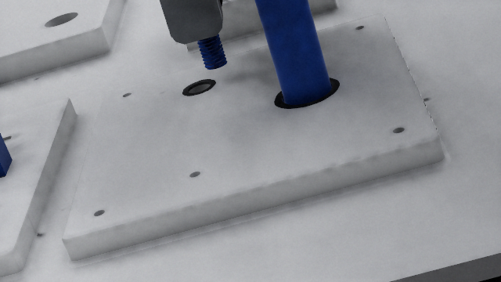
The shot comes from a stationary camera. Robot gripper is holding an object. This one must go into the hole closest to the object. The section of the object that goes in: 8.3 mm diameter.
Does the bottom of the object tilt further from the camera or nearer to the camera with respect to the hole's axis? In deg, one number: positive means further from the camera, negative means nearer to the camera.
-1
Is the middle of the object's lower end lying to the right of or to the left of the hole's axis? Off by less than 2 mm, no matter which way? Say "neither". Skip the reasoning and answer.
right
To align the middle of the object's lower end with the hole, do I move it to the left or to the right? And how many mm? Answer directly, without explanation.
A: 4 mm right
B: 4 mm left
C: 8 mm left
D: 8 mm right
C
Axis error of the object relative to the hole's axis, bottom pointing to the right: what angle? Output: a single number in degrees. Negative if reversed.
-1
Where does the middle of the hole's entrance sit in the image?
(199, 87)
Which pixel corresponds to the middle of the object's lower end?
(216, 65)
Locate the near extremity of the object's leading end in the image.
(217, 68)
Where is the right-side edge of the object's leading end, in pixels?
(227, 61)
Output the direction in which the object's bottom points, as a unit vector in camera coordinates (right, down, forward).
[0.28, 0.88, 0.39]
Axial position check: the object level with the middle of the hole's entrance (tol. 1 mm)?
no
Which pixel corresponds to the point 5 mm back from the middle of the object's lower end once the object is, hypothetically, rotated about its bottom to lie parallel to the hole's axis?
(212, 52)
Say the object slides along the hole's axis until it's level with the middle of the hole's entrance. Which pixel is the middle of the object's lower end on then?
(221, 81)
